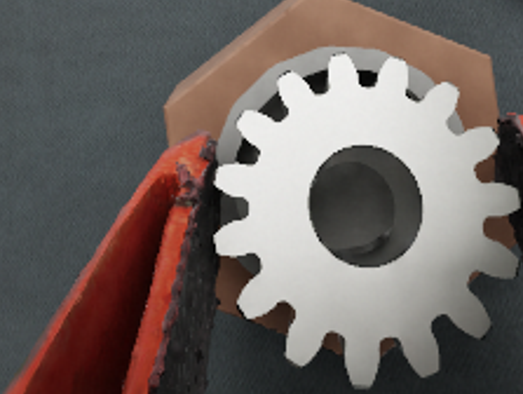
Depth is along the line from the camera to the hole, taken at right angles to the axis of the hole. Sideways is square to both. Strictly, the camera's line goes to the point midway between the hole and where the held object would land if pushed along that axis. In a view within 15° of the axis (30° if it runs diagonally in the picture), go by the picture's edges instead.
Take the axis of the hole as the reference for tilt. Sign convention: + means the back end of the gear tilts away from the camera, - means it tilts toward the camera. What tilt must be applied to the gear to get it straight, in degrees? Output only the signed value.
+22.3

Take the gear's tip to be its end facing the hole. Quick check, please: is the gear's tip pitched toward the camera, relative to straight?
No

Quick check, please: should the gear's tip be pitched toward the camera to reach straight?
Yes

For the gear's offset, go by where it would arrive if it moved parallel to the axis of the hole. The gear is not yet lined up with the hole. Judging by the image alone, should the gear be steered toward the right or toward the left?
Toward the right

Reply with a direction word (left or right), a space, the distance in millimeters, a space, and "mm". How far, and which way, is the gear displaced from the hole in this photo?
left 0.7 mm
